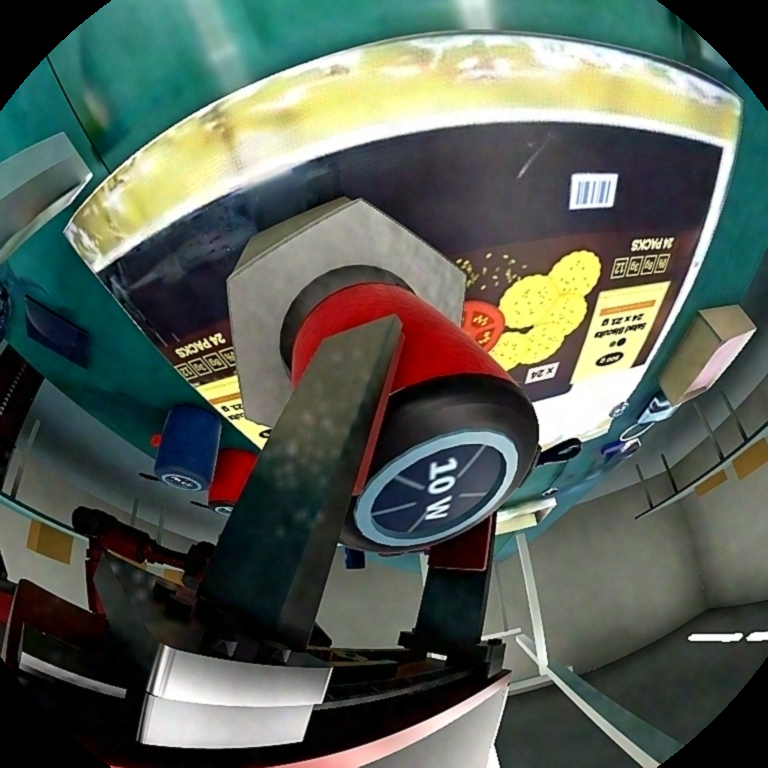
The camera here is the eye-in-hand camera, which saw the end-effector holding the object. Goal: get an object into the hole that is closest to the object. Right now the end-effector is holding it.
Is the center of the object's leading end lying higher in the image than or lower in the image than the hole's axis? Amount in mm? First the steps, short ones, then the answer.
Leading end at (368, 354), hole at (358, 342)
Gap along the axis ≈ 7.2 mm
Pushed straight in, it lands at (363, 349)
Its miss has a component of 7.9 px down in the image
Scale that way ≈ 1.85 px/mm
Offset = 7.9 / 1.85 = 4.3 mm
Answer: 4.3 mm lower
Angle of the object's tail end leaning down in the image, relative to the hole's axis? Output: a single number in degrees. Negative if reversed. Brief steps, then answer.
Leading end at (368, 354)
50 mm back along its center line: (400, 416)
If it were straight, that would be at (410, 401)
The difference has a component of 13.9 px down in the image
At about 2.35 px/mm, that's 13.9 / 2.35 = 5.9 mm
Its tail end leans asin(5.9 / 50) = 7° that way, so its leading end points up in the image
Answer: 7
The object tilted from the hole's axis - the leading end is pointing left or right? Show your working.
Leading end at (368, 354)
50 mm back along its center line: (400, 416)
If it were straight, that would be at (410, 401)
The difference has a component of 10.0 px left
At about 2.55 px/mm, that's 10.0 / 2.55 = 3.9 mm
Its tail end leans asin(3.9 / 50) = 4° that way, so its leading end points right
Answer: right
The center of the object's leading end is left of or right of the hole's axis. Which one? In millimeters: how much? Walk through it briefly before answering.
Leading end at (368, 354), hole at (358, 342)
Gap along the axis ≈ 7.2 mm
Pushed straight in, it lands at (363, 349)
Its miss has a component of 5.4 px right
Scale that way ≈ 1.9 px/mm
Offset = 5.4 / 1.9 = 2.8 mm
Answer: 2.8 mm right
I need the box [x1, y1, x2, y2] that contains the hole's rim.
[280, 265, 427, 410]
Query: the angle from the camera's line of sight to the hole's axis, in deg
25
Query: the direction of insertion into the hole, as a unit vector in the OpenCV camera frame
[-0.35, -0.42, 0.84]
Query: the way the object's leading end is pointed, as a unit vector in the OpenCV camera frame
[-0.27, -0.53, 0.80]
